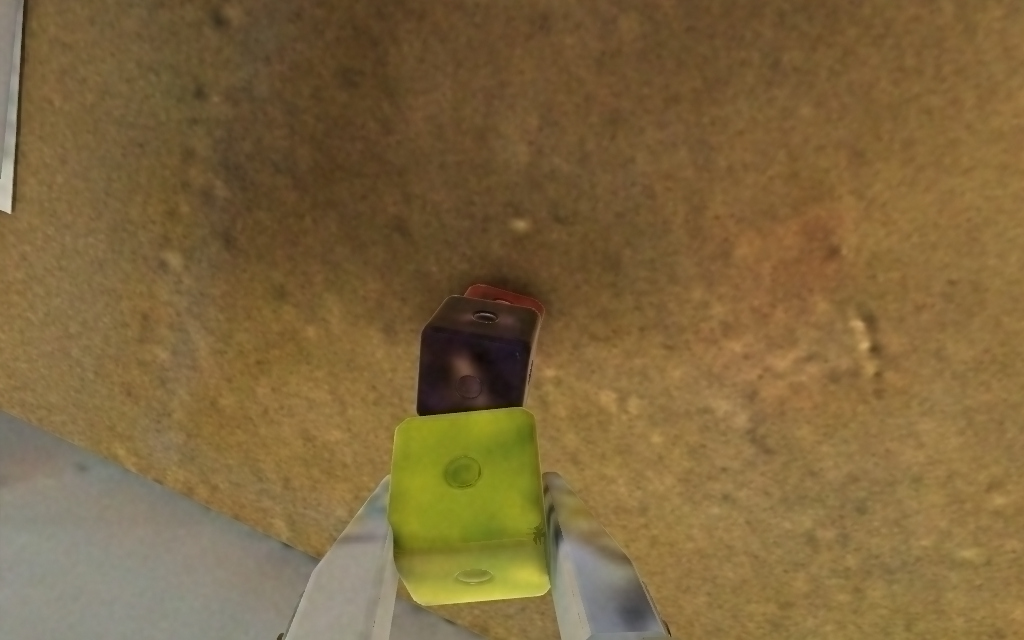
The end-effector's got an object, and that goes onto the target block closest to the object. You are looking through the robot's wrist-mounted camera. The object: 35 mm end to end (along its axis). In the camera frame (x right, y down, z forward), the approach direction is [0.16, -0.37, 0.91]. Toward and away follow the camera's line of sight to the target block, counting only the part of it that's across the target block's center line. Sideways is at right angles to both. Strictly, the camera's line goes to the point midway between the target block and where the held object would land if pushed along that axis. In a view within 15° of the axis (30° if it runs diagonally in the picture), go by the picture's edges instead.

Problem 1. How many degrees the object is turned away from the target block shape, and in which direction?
11° counterclockwise

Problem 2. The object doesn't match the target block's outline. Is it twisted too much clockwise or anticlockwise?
anticlockwise

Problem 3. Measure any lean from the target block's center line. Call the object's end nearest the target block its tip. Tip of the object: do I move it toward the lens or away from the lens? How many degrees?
Away from the lens, 19°

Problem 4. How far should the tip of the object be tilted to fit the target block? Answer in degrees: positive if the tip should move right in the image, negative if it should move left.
+19°

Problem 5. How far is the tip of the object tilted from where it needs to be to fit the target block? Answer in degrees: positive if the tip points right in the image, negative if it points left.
-19°

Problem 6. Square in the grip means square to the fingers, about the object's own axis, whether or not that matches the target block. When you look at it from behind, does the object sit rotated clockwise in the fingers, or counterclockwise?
counterclockwise

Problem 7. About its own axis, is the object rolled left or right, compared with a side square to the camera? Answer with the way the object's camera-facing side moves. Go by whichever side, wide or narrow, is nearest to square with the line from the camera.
Left
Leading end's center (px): (473, 445)
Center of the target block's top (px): (468, 387)
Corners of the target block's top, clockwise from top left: (420, 330), (527, 349), (514, 441), (415, 422)
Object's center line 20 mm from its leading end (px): (473, 514)
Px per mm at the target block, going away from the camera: 2.7
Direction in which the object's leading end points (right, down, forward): [-0.05, -0.72, 0.70]
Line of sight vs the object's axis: 58 degrees
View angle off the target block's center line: 31 degrees
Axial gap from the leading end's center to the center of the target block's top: 0.0315 m
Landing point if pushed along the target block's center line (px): (494, 389)
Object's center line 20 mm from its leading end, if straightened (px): (455, 492)
